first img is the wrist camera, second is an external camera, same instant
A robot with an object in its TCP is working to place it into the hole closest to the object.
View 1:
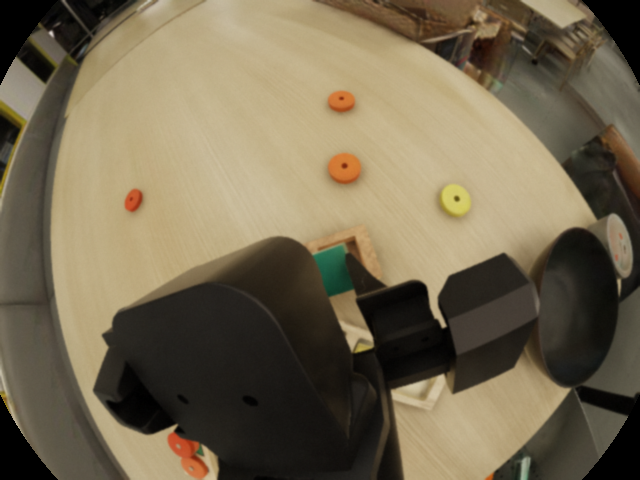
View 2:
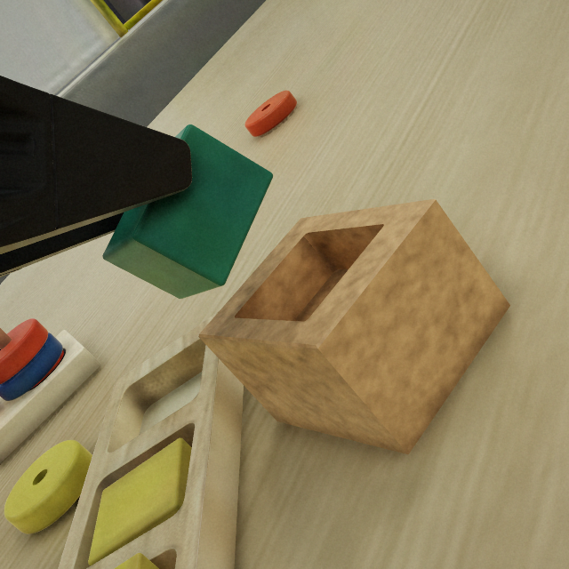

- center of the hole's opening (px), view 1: [341, 259]
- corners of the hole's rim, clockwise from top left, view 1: [316, 248], [355, 235], [367, 271], [328, 284]
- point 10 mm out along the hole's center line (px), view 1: [341, 257]
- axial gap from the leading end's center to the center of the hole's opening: 19 mm
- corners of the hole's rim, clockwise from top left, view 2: [306, 232], [385, 223], [306, 321], [232, 317]
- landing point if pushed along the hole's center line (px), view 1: [333, 271]
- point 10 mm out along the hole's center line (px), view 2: [283, 244]
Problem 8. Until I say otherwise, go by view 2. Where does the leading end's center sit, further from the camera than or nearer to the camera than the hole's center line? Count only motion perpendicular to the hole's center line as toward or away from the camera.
further
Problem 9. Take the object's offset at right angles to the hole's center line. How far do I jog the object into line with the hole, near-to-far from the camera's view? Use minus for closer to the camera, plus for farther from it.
-6 mm
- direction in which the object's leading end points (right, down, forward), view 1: [0.18, -0.08, 0.98]
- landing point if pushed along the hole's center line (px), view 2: [270, 291]
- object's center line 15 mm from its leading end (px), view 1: [328, 271]
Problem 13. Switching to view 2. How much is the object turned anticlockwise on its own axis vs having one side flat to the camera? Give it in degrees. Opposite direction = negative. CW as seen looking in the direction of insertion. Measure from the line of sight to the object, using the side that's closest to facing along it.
+18
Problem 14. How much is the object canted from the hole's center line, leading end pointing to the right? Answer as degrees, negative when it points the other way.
+20
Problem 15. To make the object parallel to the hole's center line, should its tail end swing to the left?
no
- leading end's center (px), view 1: [331, 267]
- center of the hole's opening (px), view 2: [306, 272]
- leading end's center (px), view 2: [226, 240]
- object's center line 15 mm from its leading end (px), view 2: [176, 212]
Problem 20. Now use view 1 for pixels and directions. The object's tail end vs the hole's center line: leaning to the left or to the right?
left
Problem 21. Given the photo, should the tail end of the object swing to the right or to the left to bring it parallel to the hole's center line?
right
